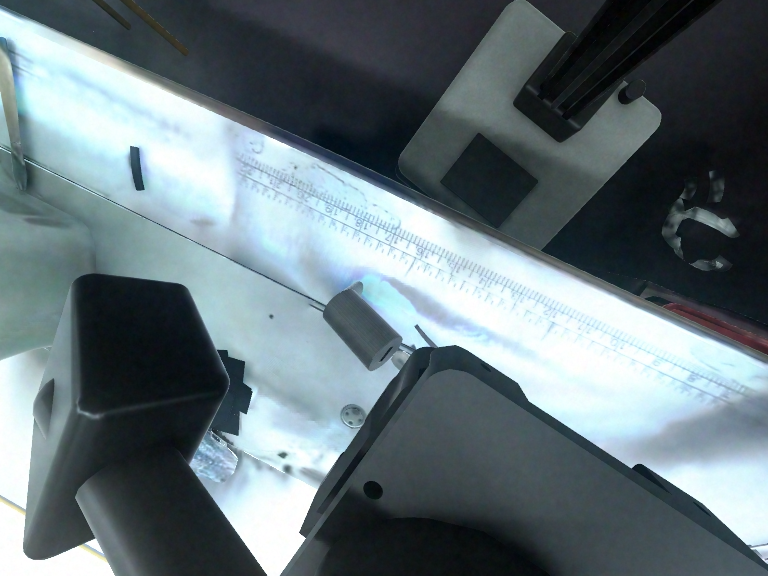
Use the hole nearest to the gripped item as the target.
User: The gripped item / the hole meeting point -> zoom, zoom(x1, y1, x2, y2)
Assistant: zoom(330, 310, 430, 410)
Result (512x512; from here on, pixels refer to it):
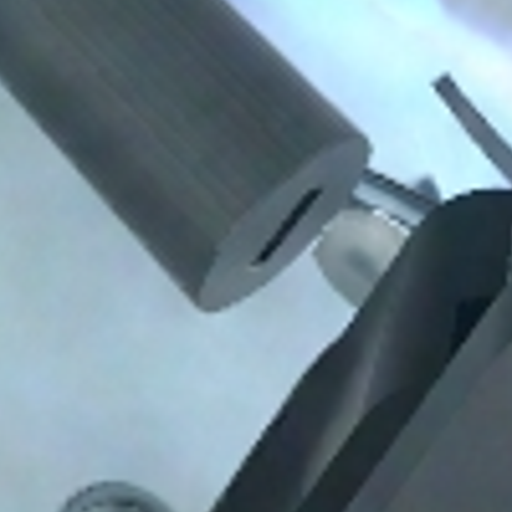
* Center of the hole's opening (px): (287, 226)
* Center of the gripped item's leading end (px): (329, 226)
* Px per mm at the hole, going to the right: 8.4
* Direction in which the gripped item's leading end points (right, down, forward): [-0.76, -0.56, 0.34]
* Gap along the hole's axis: 3.8 mm
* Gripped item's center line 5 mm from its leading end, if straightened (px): (358, 257)
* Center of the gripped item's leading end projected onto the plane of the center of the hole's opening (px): (308, 204)

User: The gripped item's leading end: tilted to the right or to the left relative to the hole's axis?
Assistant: Left

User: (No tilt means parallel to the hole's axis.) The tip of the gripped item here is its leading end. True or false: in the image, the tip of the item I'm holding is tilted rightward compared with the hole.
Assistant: False

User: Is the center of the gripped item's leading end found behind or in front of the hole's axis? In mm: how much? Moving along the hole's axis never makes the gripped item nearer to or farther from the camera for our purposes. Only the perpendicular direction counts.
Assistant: Can't tell exactly from this view: probably between 7.0 mm in front and 3.0 mm behind. A closer look or another angle would help.
